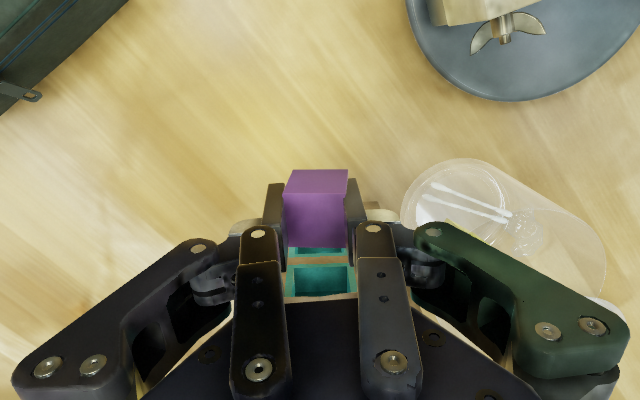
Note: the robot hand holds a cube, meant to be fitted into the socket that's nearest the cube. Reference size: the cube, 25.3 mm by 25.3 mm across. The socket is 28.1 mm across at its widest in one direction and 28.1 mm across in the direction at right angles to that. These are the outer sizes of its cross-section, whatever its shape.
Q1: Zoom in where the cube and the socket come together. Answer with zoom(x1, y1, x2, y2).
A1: zoom(240, 150, 440, 350)
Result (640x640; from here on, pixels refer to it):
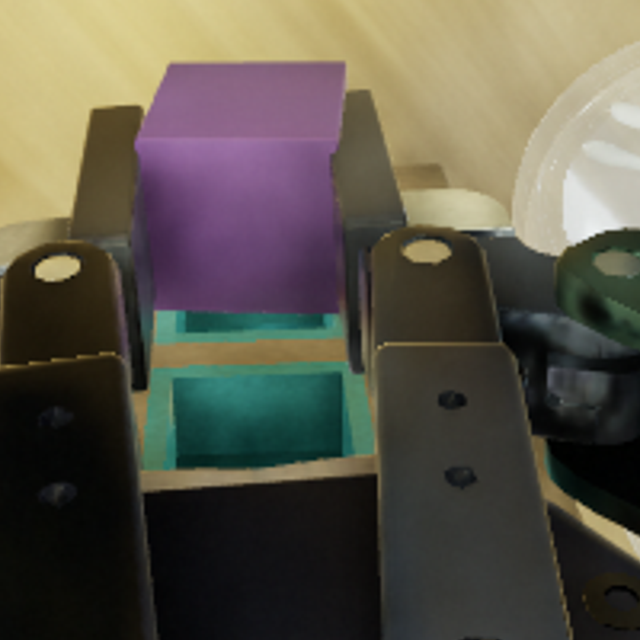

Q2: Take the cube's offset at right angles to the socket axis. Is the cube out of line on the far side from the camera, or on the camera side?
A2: On the camera side, 4.5 mm.

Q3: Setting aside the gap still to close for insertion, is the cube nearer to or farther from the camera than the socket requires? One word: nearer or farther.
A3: nearer

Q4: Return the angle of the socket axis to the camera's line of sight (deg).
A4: 55

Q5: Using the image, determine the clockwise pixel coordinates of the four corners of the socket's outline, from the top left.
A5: (171, 378), (342, 371), (358, 479), (162, 486)

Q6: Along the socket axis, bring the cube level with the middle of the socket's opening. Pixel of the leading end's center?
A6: (261, 442)

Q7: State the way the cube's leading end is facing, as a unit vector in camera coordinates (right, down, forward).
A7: [0.05, 0.89, 0.45]

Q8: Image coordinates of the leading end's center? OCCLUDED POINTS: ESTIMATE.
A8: (255, 263)

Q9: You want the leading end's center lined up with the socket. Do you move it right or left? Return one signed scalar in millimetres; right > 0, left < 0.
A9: -0.4

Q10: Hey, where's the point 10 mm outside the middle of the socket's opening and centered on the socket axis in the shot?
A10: (256, 369)

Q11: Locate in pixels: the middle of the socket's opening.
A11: (258, 425)

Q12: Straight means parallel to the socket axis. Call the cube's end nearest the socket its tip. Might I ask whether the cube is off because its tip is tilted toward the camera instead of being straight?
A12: No

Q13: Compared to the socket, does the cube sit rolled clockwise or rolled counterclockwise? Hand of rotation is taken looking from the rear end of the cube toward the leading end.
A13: clockwise

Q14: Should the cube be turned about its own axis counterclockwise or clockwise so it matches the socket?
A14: counterclockwise

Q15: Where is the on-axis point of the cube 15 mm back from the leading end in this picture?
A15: (250, 169)

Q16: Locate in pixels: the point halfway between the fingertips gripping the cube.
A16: (236, 169)

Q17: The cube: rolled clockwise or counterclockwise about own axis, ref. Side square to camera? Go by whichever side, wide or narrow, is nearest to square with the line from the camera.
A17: clockwise

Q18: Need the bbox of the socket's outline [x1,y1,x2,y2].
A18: [162, 371, 358, 486]

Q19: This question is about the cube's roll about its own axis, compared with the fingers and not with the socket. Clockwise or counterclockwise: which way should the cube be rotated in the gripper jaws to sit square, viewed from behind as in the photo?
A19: Counterclockwise

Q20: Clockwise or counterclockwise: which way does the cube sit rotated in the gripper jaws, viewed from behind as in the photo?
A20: Clockwise
